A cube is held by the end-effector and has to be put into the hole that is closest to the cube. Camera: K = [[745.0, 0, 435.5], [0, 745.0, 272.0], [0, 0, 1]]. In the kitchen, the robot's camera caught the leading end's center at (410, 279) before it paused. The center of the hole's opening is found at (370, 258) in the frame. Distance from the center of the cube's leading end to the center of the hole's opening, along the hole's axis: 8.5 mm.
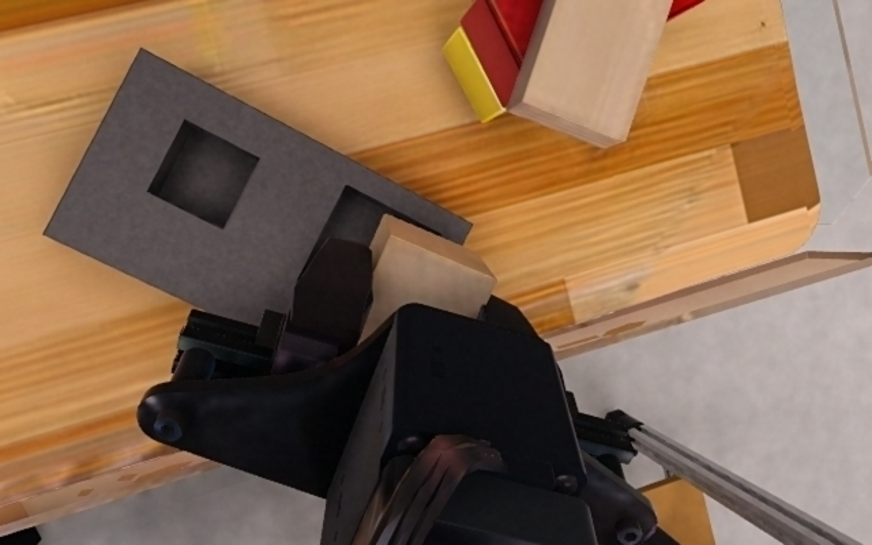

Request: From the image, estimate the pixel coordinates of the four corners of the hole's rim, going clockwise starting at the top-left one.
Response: (345, 184), (443, 234), (394, 332), (295, 283)
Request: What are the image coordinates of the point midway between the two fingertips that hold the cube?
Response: (412, 299)
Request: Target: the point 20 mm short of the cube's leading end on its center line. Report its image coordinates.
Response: (417, 299)
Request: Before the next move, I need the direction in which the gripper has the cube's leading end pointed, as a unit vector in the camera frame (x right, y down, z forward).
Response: [-0.12, -0.26, 0.96]
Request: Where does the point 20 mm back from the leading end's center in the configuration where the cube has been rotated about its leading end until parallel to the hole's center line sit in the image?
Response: (422, 283)
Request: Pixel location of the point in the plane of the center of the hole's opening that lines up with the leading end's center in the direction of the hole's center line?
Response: (406, 277)
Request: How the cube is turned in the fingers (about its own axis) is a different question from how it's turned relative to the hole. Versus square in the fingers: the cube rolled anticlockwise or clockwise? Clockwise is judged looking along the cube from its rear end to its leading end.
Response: Clockwise
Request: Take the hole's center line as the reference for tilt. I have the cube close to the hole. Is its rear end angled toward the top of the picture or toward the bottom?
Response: Bottom
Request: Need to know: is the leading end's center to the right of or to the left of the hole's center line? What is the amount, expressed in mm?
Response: Right, 10.8 mm
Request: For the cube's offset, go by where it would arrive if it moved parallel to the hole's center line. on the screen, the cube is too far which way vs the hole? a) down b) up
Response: a
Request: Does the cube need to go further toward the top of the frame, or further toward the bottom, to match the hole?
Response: Further toward the top
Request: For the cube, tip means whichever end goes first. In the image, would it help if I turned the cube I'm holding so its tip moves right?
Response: No
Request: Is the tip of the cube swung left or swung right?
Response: It's swung right.
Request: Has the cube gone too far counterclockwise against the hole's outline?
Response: Yes
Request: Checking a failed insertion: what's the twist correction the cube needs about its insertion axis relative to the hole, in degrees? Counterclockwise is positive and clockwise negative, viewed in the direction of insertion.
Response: -4°
